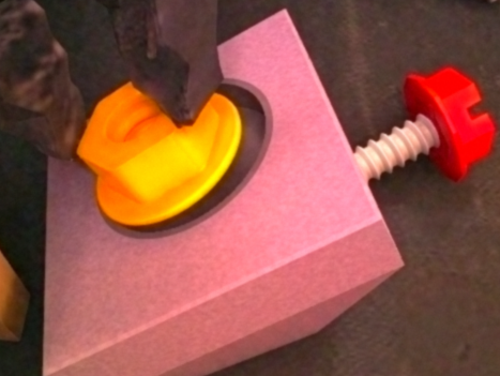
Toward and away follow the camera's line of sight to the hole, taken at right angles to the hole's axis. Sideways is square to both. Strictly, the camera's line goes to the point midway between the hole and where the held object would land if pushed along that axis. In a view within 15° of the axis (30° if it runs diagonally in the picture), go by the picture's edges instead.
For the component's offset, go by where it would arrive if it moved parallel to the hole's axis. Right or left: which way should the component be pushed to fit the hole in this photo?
It should be pushed to the right.
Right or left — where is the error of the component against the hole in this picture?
Left
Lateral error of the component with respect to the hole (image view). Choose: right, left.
Left
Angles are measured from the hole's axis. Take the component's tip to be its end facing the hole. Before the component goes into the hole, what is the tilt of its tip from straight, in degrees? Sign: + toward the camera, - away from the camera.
+2°
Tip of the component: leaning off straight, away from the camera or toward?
Toward
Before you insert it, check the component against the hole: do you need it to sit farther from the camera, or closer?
Farther
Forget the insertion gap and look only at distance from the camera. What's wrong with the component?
Too close to the camera.
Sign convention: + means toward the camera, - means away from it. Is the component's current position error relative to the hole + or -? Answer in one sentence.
The error is +.
